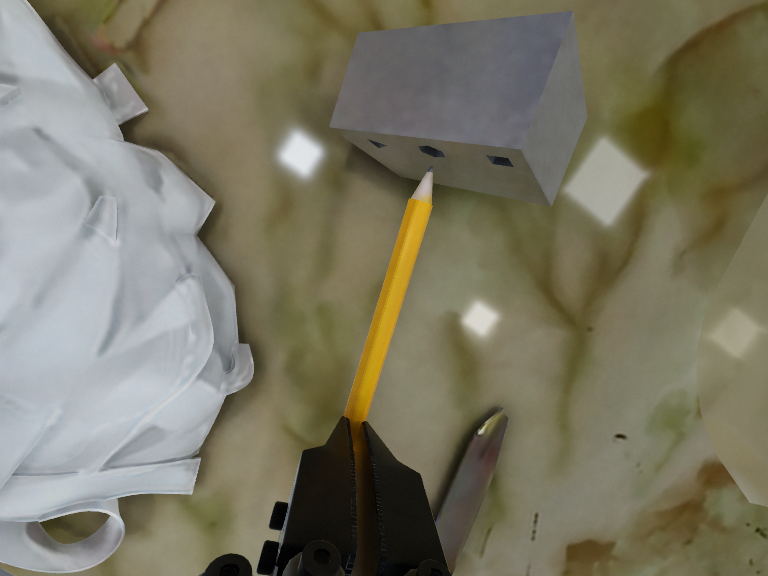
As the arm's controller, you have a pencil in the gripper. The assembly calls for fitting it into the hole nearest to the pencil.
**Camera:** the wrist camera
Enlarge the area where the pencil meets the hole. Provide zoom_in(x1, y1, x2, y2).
zoom_in(340, 90, 510, 260)
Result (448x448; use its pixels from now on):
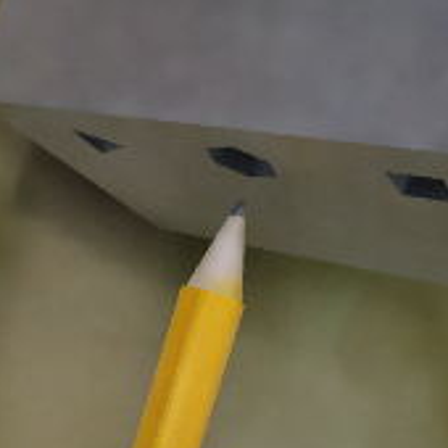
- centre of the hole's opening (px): [241, 162]
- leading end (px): [242, 201]
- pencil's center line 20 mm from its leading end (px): [191, 367]
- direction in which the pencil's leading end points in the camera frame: [0.29, -0.95, -0.14]
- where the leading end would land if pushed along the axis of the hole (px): [255, 165]
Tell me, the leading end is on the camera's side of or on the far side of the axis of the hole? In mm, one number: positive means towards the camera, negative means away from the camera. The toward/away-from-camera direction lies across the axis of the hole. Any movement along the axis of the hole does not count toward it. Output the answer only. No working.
0.8
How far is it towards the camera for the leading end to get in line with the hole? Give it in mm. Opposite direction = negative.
-0.8
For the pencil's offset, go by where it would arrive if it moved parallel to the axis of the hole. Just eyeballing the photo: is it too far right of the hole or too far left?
It's too far right.
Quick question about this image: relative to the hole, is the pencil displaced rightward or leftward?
It's displaced rightward.
